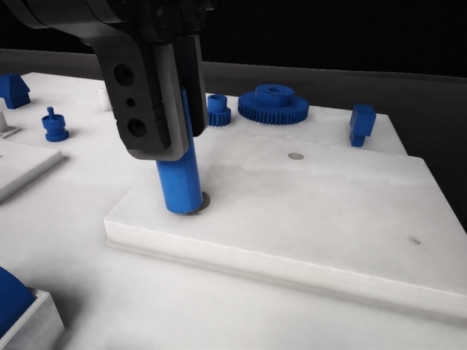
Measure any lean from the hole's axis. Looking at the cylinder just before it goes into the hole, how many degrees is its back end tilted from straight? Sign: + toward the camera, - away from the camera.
-4°
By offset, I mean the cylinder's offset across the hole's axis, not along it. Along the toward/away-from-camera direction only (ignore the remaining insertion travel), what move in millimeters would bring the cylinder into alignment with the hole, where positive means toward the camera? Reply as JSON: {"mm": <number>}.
{"mm": -6.4}
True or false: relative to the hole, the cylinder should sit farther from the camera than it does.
True
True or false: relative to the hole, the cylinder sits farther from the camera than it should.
False
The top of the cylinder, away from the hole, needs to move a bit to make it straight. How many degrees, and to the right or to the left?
7° to the right
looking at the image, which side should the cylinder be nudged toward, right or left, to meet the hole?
right
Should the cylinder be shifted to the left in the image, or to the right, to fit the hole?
It should be shifted to the right.
